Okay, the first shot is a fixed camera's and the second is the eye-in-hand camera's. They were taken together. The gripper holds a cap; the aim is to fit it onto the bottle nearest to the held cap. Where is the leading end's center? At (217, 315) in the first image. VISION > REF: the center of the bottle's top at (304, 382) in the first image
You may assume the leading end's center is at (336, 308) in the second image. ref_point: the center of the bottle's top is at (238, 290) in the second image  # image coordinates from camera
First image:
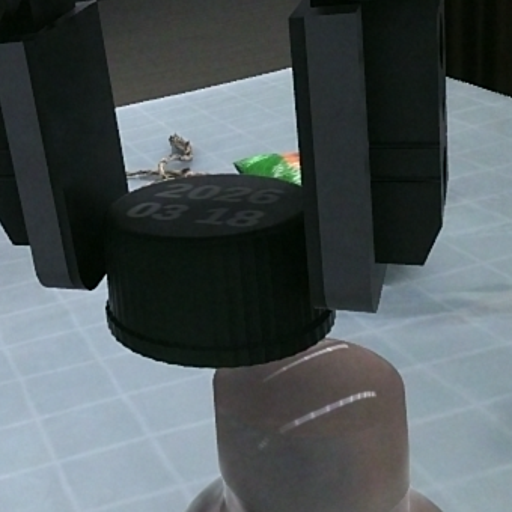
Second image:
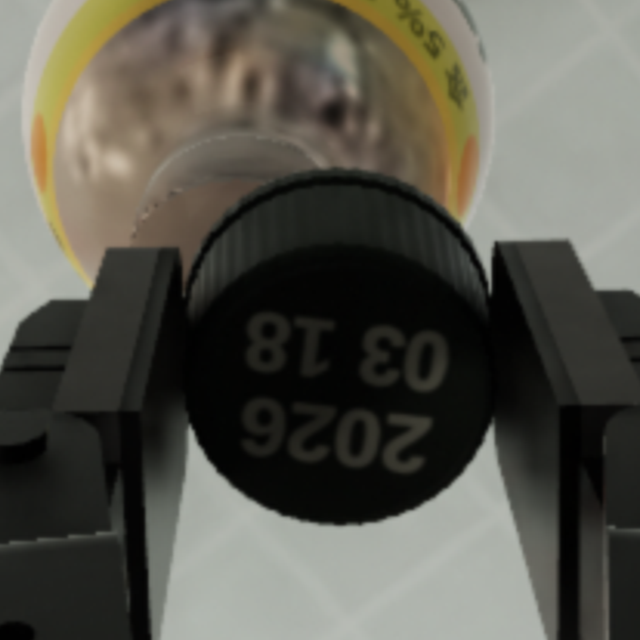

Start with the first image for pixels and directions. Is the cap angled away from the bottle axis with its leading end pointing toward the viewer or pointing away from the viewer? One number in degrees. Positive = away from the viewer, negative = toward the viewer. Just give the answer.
-4
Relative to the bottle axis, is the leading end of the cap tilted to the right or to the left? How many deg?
Left, 1 deg
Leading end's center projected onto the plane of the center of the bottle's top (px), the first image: (224, 382)
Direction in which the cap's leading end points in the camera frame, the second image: [0.04, -0.27, 0.96]
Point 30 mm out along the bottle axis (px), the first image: (288, 184)
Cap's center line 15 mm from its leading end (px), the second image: (340, 384)
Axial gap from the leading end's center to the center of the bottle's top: 11.0 mm
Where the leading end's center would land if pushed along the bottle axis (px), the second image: (334, 265)
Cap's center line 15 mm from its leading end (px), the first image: (207, 215)
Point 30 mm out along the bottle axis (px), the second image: (224, 424)
